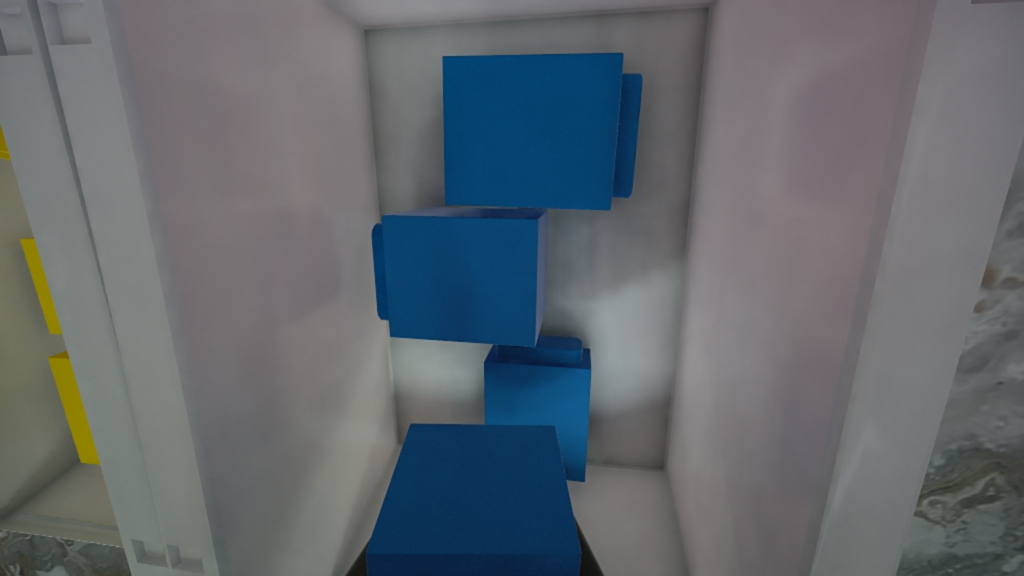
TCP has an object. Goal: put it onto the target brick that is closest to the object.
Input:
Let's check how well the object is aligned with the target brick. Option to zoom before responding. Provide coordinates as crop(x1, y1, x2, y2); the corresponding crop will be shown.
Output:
crop(270, 166, 680, 576)
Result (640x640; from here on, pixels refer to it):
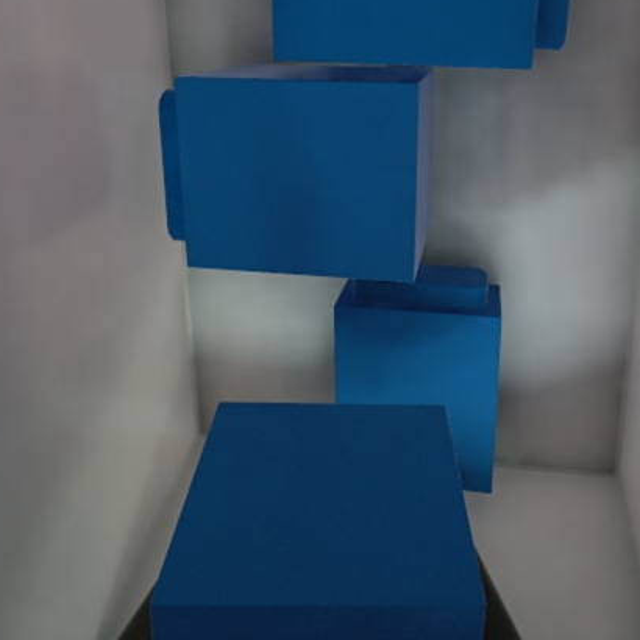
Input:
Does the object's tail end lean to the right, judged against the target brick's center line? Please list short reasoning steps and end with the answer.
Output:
Leading end at (330, 513)
10 mm back along its center line: (327, 570)
If it were straight, that would be at (313, 567)
The difference has a component of 14.0 px to the right
At about 7.41 px/mm, that's 14.0 / 7.41 = 1.9 mm
Its tail end leans asin(1.9 / 10) = 11° that way, so its leading end points to the left
So: Yes
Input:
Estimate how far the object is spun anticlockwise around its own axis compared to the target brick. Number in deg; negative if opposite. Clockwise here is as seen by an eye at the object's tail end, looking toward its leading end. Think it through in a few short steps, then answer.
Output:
Across its leading end, its midline runs from (223, 513) to (437, 514)
Matched to the target brick, that would run from (223, 515) to (437, 512)
So it's rolled about 2° clockwise
So: -2
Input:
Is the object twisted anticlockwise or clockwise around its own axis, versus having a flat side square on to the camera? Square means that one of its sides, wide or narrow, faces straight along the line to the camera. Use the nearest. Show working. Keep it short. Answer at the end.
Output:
Across its leading end, its midline runs from (223, 513) to (437, 514)
Square to the camera, that would run from (223, 510) to (436, 517)
So it's rolled about 2° anticlockwise
So: Anticlockwise
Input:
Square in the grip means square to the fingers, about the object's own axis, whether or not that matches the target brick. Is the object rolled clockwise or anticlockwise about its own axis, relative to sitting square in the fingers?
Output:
Clockwise
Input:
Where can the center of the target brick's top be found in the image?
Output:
(414, 401)
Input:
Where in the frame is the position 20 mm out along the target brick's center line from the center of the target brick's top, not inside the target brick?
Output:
(401, 468)
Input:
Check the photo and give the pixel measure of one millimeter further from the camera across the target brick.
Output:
4.5
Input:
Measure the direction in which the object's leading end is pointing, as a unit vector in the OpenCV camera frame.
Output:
[-0.03, -0.29, 0.96]
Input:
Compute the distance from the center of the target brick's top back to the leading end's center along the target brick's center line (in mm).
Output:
32.8 mm
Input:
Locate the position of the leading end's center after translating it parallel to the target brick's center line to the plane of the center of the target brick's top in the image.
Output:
(368, 394)
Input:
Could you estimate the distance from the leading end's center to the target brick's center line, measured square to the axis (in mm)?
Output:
9.1 mm
